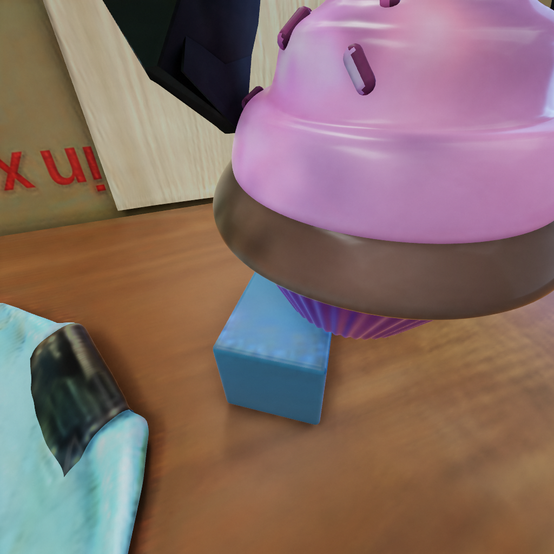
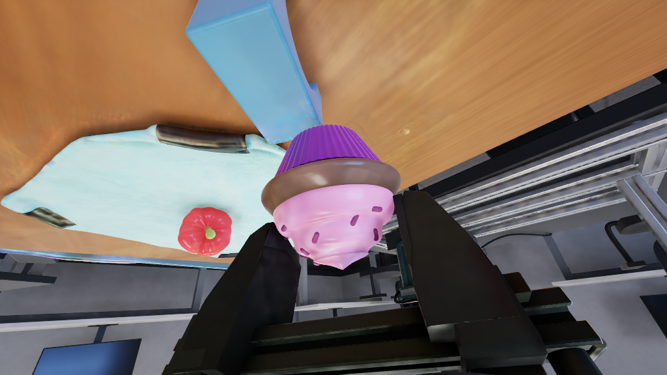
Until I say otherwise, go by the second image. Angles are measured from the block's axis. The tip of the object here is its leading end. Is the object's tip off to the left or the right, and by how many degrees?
The left, 4°

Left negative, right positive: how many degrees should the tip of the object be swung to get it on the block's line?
4°

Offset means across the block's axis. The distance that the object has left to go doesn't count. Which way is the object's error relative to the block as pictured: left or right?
Right

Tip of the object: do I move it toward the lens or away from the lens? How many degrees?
Away from the lens, 6°

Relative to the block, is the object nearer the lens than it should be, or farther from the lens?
Farther

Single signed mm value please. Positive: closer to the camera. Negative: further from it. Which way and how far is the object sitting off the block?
-10

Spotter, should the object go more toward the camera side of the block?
Yes
